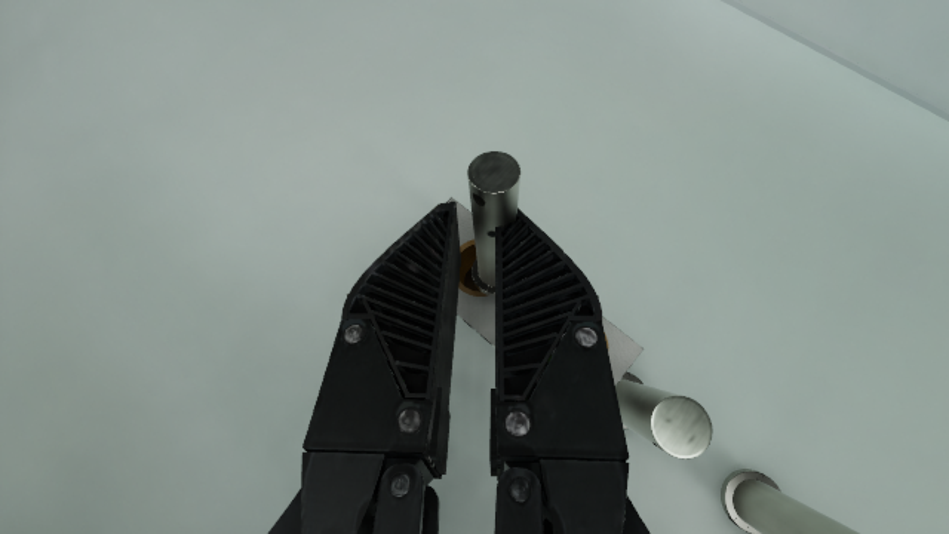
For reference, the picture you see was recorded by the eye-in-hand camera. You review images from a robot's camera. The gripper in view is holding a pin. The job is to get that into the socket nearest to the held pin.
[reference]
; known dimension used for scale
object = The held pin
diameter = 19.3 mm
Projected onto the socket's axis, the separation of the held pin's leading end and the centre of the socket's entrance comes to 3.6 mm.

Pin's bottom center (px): (495, 273)
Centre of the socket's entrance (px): (480, 267)
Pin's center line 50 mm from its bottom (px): (494, 202)
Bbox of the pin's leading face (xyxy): [471, 252, 519, 296]
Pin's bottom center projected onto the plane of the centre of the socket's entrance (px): (495, 275)

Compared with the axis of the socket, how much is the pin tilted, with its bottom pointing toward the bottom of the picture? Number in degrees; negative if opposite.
13

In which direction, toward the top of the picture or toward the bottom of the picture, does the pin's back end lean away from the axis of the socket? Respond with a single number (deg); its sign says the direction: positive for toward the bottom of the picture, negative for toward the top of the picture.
-13

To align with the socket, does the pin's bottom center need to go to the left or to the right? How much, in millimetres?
Left, 6.3 mm

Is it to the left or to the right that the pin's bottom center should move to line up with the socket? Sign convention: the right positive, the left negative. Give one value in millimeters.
-6.3

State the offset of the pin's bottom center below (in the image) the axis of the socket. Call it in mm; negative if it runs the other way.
3.6
